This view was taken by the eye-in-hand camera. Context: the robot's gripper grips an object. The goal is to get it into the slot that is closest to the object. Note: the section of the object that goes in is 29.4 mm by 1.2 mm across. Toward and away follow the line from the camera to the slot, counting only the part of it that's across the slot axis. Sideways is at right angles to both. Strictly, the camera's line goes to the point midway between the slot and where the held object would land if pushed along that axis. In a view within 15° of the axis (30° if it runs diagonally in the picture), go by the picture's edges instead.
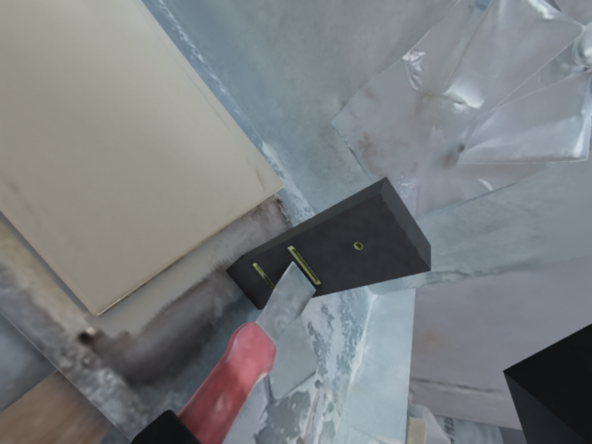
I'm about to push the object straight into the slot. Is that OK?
Not yet. Turn the object 3° clockwise, as seen from its rear end. Shift the object 0.40 cm left and 0.30 cm closer to the camera. Then guide it straight in.
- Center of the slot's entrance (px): [304, 265]
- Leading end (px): [304, 275]
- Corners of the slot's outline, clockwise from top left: [289, 250], [294, 248], [318, 280], [314, 282]
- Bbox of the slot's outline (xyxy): [289, 248, 318, 282]
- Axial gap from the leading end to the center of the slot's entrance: 0.55 cm
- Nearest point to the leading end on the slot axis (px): [301, 270]
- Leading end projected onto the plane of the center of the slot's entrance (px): [307, 270]
